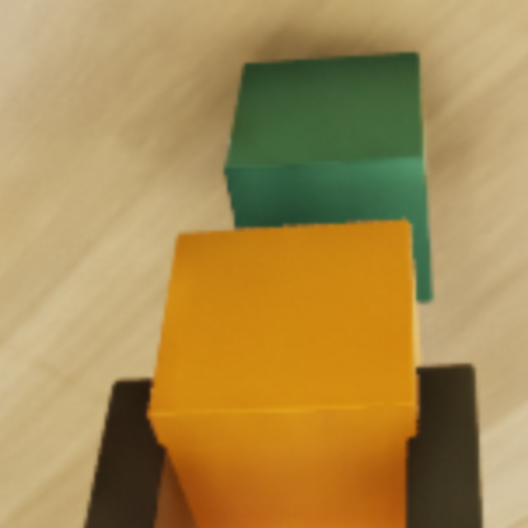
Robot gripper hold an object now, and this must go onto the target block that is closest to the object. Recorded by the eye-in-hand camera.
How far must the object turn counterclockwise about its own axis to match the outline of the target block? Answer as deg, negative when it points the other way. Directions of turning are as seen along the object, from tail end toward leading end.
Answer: 0
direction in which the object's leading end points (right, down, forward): [0.04, -0.68, 0.73]
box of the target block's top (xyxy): [221, 157, 434, 313]
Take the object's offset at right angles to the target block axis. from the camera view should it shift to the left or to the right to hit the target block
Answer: to the right
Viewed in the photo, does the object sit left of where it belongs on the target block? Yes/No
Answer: Yes
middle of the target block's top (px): [332, 240]
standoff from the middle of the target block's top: 16 mm
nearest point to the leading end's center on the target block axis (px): [327, 329]
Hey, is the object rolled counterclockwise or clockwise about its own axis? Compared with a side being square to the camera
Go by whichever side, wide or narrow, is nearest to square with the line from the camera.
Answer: counterclockwise
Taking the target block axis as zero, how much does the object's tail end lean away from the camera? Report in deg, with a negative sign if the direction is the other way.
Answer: 5
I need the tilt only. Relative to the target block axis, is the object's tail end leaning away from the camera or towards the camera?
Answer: away
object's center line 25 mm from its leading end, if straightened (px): [292, 468]
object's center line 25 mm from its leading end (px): [296, 479]
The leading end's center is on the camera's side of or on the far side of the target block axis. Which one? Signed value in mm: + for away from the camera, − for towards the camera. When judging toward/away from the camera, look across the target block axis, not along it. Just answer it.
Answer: -4
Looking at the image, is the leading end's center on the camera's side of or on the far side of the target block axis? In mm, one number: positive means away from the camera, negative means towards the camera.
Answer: -4
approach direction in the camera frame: [0.05, -0.62, 0.78]
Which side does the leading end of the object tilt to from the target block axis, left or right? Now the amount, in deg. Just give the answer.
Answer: left, 1°
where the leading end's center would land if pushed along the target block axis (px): [312, 212]
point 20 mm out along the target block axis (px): [326, 350]
